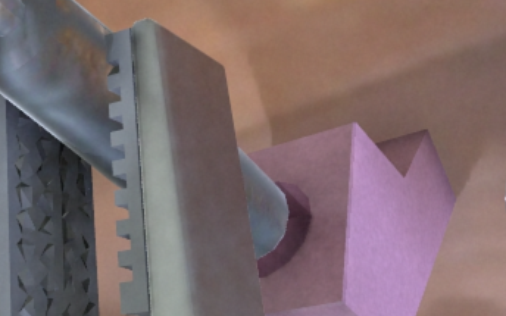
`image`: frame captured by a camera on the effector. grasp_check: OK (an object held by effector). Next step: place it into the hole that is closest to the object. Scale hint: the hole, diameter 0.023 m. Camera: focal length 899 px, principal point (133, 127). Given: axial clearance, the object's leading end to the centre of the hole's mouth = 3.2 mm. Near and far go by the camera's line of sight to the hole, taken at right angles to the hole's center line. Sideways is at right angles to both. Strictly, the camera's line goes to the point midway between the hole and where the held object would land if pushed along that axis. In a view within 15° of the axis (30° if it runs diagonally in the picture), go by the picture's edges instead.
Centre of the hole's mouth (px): (261, 229)
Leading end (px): (252, 224)
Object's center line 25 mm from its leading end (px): (194, 176)
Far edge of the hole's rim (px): (233, 204)
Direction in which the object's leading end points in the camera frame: [0.52, 0.42, 0.74]
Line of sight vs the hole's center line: 47 deg
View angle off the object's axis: 32 deg
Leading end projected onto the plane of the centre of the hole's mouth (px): (261, 232)
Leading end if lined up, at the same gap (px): (252, 221)

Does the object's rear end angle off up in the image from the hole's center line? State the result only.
No

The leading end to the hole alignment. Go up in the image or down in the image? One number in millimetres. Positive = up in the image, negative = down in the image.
+0.4

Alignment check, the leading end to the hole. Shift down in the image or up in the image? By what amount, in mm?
0.4 mm up

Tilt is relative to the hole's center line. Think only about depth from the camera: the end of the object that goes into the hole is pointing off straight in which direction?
Away from the camera

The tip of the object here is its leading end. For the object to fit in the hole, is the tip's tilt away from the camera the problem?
Yes

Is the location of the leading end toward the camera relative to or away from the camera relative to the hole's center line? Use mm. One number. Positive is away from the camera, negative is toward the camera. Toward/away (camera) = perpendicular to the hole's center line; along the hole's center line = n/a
-0.5
